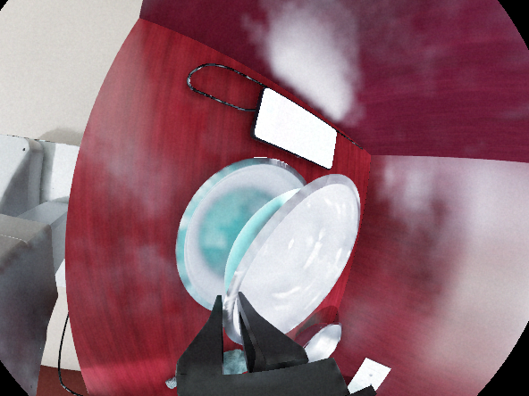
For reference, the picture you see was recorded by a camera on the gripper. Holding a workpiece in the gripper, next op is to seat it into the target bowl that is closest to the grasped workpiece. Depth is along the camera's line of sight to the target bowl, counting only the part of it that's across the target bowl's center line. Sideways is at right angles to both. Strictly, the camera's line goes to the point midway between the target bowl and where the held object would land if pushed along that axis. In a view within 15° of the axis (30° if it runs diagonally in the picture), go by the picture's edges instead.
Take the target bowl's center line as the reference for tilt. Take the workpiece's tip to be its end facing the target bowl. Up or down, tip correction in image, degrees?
Down 6°

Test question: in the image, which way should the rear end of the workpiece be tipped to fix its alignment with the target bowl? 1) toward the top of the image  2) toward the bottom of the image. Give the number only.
1

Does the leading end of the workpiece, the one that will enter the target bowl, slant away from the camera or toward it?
toward

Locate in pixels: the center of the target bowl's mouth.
(262,244)

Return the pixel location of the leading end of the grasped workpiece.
(274,248)

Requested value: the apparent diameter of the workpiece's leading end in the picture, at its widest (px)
102

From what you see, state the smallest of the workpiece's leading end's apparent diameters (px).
59

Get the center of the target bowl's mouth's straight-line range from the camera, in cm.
23.4 cm

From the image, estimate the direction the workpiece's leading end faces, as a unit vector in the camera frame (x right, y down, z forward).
[-0.61, -0.27, 0.75]

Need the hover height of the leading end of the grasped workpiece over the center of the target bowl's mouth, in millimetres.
21.2

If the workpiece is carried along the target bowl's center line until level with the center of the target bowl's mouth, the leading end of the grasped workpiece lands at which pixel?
(262,242)

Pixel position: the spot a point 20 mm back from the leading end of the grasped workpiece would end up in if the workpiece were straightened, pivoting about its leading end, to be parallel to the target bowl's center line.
(287,255)
